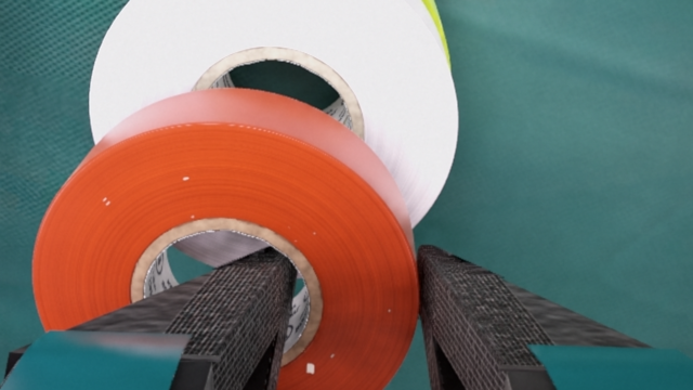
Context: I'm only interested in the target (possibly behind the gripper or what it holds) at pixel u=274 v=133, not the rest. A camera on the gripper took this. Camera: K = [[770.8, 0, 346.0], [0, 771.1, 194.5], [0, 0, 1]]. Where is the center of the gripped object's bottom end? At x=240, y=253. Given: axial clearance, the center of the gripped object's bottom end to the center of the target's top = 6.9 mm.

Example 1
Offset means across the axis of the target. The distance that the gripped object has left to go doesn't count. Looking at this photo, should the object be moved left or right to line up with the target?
It should be moved right.
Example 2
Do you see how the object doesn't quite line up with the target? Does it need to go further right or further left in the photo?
It needs to go further right.
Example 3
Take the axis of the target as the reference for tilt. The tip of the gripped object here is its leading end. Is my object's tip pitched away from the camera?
Yes.
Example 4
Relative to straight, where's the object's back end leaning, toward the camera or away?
It's leaning toward the camera.
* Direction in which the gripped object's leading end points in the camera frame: [0.01, -0.45, 0.89]
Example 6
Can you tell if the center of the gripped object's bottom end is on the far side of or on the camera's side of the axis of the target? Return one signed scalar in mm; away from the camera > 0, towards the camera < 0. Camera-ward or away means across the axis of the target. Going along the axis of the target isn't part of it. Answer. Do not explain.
27
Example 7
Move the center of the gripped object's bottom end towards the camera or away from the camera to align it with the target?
Towards
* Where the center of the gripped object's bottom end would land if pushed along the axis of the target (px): x=244, y=235
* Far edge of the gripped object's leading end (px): x=211, y=384
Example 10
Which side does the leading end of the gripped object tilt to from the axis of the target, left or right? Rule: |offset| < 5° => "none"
none
